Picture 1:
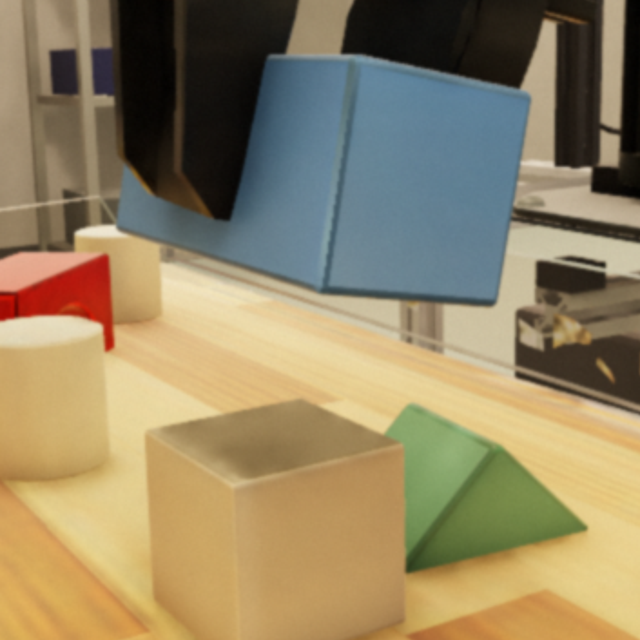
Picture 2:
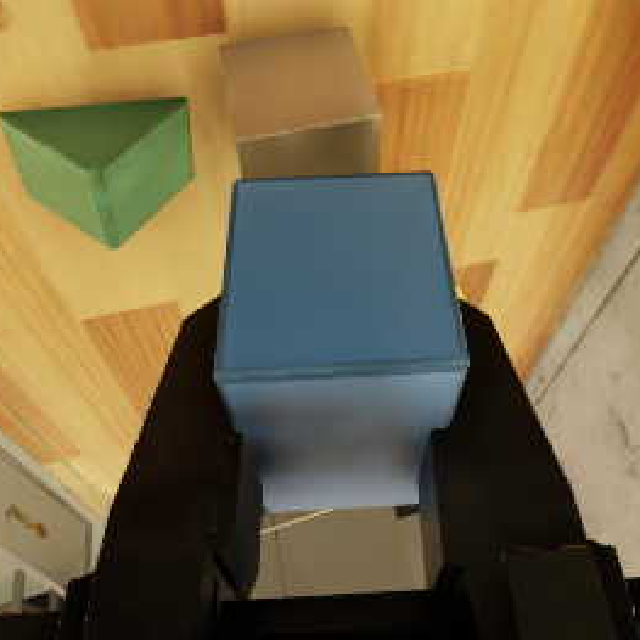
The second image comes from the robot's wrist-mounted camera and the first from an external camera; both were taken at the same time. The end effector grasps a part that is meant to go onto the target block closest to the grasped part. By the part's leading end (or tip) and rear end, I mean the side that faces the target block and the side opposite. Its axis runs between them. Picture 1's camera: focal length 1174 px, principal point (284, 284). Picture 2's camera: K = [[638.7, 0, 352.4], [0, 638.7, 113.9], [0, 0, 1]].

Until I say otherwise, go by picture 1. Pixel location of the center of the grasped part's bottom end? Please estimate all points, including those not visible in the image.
(286, 266)
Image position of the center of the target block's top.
(270, 435)
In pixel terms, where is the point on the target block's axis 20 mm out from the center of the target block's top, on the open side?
(266, 307)
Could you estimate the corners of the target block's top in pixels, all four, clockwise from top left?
(139, 428), (301, 395), (408, 442), (231, 484)
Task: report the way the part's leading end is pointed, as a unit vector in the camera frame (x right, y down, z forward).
[-0.14, 0.98, 0.10]
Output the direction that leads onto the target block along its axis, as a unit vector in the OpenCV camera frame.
[0.03, 0.98, 0.19]
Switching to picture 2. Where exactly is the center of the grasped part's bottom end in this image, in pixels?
(337, 279)
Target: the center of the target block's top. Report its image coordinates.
(313, 176)
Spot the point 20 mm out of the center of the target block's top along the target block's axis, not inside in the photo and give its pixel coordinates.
(335, 258)
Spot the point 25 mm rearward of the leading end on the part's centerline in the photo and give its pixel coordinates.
(344, 431)
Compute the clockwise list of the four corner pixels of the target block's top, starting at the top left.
(232, 141), (386, 113), (379, 204), (249, 230)
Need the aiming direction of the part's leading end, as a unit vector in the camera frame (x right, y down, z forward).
[-0.05, -0.72, 0.69]
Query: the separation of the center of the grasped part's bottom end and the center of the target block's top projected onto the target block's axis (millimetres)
27 mm
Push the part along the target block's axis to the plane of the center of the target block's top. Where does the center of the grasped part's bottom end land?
(307, 164)
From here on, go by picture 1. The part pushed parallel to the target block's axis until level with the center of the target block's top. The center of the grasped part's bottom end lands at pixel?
(291, 441)
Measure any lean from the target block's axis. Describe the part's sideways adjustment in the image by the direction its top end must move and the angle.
Left, 10°
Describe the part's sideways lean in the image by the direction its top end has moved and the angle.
Right, 10°
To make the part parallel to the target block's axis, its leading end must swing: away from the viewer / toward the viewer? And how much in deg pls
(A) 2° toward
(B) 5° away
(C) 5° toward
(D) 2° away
B
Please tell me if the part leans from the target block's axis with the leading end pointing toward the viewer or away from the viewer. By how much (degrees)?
toward, 5°
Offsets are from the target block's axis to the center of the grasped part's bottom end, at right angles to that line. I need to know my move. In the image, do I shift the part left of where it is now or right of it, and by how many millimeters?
Left of it, 3 mm
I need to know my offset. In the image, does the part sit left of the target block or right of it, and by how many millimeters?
Right of it, 3 mm
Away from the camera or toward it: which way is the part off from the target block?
toward
